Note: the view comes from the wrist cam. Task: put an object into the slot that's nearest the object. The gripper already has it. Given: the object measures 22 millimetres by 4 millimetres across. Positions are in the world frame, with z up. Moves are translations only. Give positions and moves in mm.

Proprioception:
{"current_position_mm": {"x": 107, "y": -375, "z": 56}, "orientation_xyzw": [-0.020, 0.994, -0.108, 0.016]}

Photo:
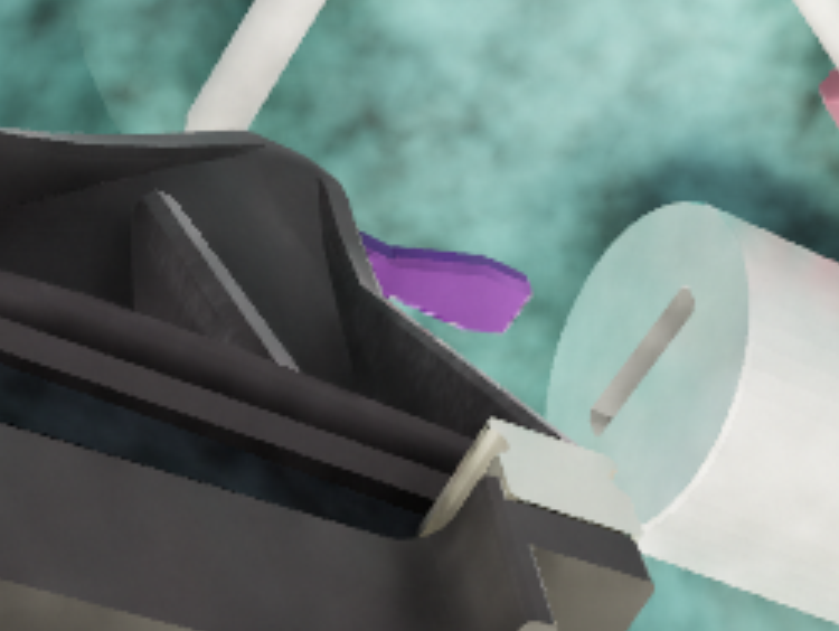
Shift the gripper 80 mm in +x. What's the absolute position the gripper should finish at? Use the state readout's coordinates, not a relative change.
{"x": 187, "y": -375, "z": 56}
